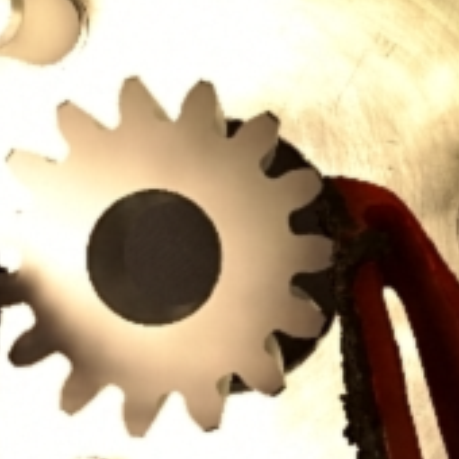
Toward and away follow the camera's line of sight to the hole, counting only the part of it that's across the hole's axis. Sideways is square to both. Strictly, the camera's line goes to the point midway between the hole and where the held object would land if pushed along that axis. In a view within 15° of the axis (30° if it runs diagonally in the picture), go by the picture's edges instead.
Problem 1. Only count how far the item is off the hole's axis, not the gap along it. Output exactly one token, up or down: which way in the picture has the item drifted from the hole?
up

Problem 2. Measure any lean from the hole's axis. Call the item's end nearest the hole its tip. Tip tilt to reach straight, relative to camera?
12.7° toward the camera.

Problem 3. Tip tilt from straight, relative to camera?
12.7° away from the camera.

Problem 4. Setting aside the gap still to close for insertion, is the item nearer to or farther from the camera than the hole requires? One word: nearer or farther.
nearer

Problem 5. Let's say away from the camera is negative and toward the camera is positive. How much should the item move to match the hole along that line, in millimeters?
-5.8 mm

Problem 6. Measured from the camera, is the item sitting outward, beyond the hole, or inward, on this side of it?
Inward
